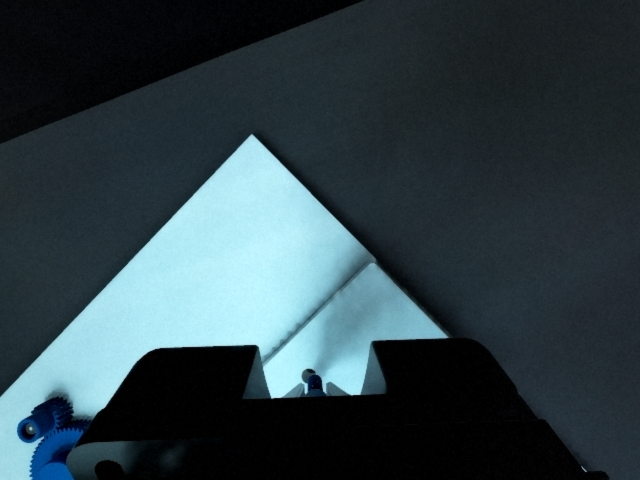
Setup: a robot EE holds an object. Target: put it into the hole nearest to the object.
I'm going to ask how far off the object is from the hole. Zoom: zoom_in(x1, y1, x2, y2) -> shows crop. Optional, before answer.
zoom_in(260, 340, 360, 440)
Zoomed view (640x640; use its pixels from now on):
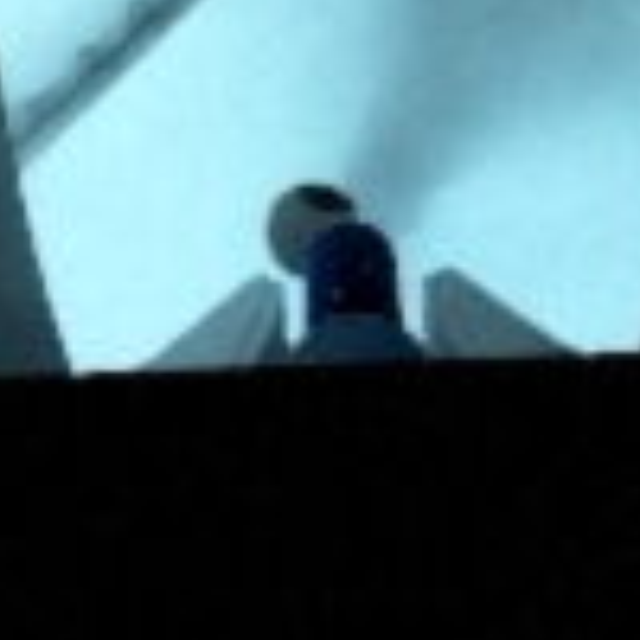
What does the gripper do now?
Swing the object's rear end 7.4 degrees left, pivoting on its leading end. Move the object 3.9 mm left and 1.3 mm to the far side. Then push it straight in.
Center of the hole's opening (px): (314, 232)
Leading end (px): (349, 265)
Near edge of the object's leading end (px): (361, 219)
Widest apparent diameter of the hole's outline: 99 px
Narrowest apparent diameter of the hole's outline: 94 px
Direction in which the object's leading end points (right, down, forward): [-0.04, -0.01, 1.00]
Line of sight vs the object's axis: 25.9 degrees
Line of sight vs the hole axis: 25.7 degrees
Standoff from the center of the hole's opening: 6.6 mm
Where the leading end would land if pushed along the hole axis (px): (358, 231)
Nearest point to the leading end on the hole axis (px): (304, 266)
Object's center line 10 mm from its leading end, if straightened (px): (336, 321)
